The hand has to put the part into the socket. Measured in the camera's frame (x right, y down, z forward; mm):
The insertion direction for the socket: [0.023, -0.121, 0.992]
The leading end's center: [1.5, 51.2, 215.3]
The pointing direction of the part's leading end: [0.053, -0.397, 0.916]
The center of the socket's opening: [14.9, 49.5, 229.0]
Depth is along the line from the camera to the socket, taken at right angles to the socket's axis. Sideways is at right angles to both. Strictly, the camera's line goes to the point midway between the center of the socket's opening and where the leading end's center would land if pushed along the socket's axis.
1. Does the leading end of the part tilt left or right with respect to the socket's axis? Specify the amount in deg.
2.5 degrees right

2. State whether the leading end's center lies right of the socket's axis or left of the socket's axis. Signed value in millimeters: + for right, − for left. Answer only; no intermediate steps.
-13.1

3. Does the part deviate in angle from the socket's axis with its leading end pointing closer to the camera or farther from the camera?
closer
